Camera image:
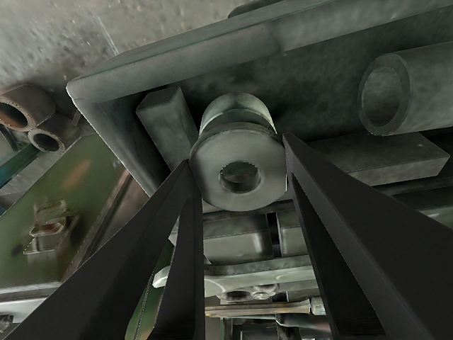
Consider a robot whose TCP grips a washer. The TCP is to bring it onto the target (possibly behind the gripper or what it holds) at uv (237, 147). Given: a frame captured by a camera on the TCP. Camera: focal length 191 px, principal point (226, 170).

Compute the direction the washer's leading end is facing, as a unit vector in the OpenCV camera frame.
[0.02, -0.64, 0.77]

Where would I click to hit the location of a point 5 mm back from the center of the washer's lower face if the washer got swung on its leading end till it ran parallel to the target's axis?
(239, 175)

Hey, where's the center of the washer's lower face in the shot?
(239, 168)

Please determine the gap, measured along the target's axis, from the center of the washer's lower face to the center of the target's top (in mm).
13.5 mm

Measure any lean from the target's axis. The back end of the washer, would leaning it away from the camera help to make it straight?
Yes

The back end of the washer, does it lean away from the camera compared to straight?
No

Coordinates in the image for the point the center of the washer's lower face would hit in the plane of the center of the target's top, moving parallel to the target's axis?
(237, 150)

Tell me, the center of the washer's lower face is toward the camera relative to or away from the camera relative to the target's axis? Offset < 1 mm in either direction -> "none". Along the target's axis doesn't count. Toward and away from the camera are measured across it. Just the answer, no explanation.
Away
